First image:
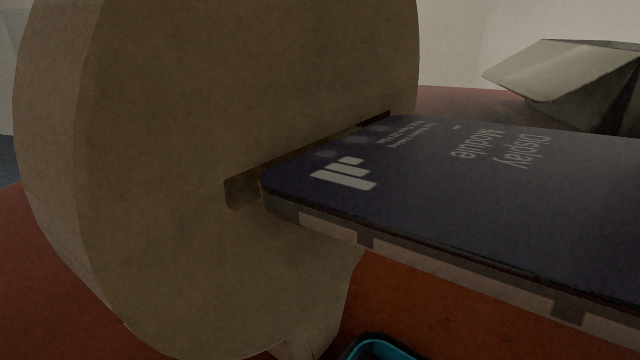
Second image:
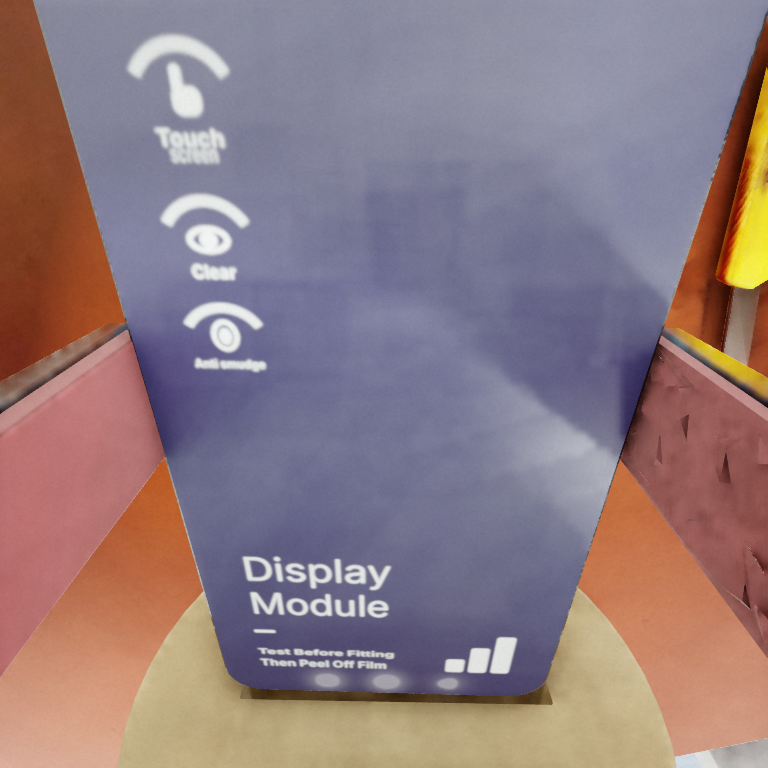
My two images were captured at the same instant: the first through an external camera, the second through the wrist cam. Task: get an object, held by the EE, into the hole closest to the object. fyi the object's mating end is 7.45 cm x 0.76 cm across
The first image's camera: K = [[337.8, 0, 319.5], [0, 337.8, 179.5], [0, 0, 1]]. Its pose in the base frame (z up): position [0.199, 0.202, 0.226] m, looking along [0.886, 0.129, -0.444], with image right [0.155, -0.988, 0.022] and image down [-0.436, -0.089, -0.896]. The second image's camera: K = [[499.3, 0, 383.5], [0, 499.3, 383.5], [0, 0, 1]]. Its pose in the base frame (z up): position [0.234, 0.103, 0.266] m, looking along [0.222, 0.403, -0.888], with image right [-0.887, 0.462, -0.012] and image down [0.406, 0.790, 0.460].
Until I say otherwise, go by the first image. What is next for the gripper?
Tilt the object's rear end 4° toward the bottom of the picture and 2° away from the viewer, pivoting on its leading end. Move the object 1.0 mm toward the bottom of the picture and 2.4 mm toward the viewer. Then guide it straight in.
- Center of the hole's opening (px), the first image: (330, 148)
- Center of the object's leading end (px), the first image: (341, 148)
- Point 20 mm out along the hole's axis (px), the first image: (394, 166)
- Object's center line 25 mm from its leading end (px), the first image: (425, 164)
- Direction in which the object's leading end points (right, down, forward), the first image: [-0.80, -0.21, 0.56]
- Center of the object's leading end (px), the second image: (385, 678)
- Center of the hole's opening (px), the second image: (395, 684)
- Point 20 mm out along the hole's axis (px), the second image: (397, 631)
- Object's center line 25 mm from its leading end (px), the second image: (386, 617)
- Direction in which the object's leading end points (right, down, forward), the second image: [-0.01, 0.85, 0.53]
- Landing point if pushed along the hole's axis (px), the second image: (385, 684)
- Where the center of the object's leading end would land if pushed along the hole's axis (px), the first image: (335, 146)
